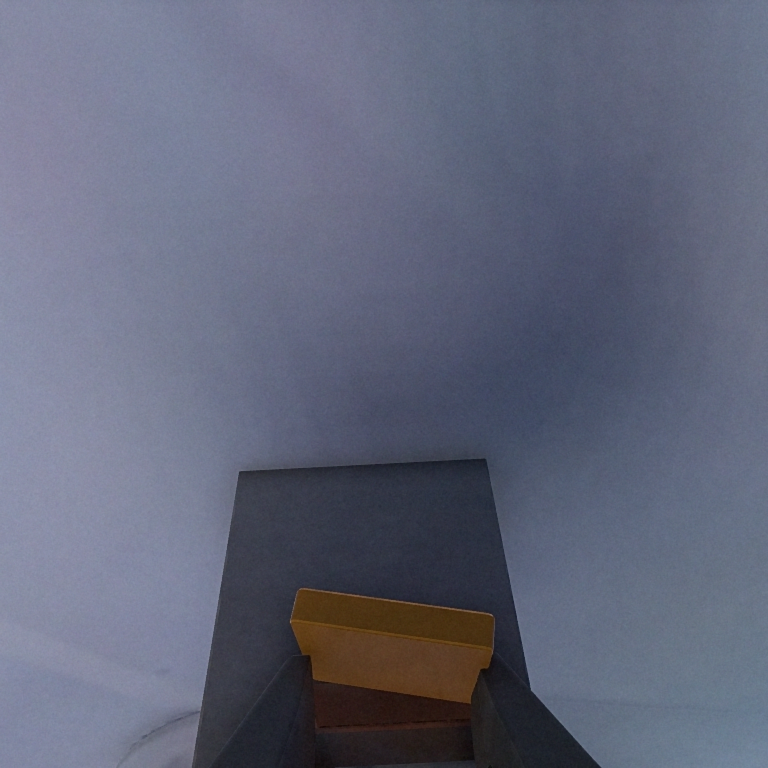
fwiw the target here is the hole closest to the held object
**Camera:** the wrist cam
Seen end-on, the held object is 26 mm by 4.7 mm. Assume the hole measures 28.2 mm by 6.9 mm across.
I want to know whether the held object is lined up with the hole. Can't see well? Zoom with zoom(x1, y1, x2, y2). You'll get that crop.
zoom(250, 458, 560, 768)
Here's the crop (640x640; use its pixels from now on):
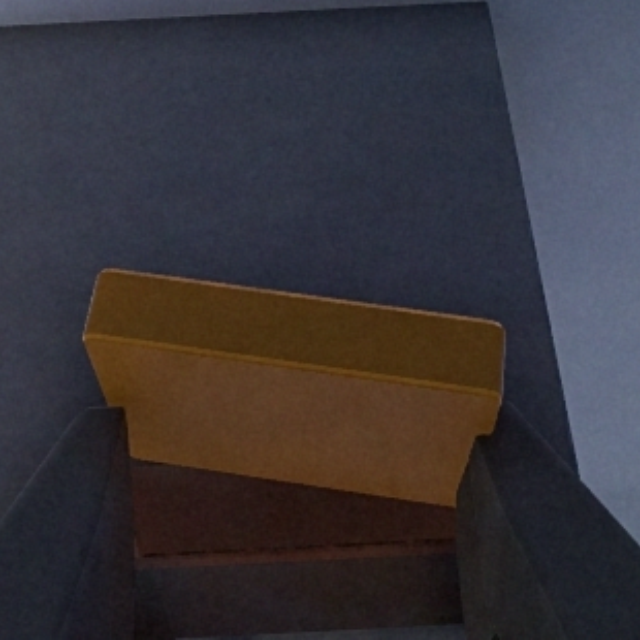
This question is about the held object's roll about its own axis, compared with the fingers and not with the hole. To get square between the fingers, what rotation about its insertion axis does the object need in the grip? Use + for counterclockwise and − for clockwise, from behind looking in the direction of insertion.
10.4°
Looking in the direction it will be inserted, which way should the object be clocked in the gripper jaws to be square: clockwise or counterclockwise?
Counterclockwise
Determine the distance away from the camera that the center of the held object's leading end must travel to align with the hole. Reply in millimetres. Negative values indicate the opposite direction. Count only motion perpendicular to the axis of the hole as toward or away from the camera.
-2.4
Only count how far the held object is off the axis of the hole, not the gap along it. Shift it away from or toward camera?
Toward
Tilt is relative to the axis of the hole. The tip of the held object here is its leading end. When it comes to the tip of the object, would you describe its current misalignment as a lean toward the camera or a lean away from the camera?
Away
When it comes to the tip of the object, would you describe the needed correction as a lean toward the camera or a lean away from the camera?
Toward
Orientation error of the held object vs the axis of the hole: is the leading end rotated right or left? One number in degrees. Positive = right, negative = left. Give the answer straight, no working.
0.0
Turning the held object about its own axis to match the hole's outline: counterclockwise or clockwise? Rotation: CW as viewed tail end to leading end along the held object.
counterclockwise
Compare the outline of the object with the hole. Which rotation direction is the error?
Clockwise
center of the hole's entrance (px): (304, 502)
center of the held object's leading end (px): (300, 451)
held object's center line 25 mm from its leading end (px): (293, 334)
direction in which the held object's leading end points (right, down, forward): [0.03, 0.62, 0.79]
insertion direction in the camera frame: [0.04, 0.75, 0.66]
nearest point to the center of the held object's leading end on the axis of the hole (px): (303, 482)
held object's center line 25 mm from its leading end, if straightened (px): (290, 266)
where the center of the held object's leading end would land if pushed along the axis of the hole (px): (302, 471)
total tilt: 10.6°
